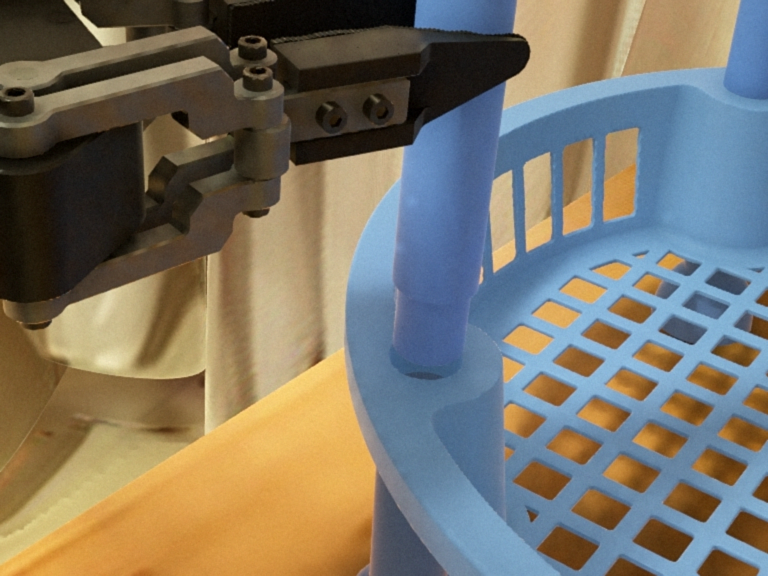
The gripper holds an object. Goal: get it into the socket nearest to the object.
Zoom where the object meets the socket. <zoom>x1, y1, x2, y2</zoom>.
<zoom>220, 70, 610, 460</zoom>
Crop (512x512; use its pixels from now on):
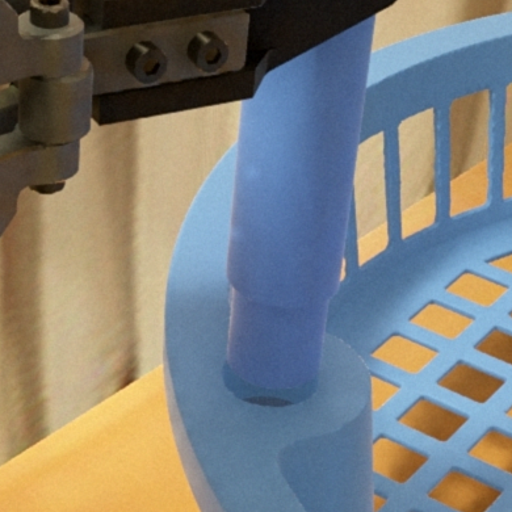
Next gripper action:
It's lined up and straight, so push it straight in.
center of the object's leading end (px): [273, 363]
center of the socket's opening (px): [270, 376]
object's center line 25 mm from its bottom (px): [285, 253]
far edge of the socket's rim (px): [273, 347]
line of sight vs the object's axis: 54°
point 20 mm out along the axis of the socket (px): [277, 289]
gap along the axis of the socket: 3.1 mm
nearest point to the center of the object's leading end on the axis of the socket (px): [271, 363]
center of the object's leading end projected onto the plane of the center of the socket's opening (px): [272, 377]
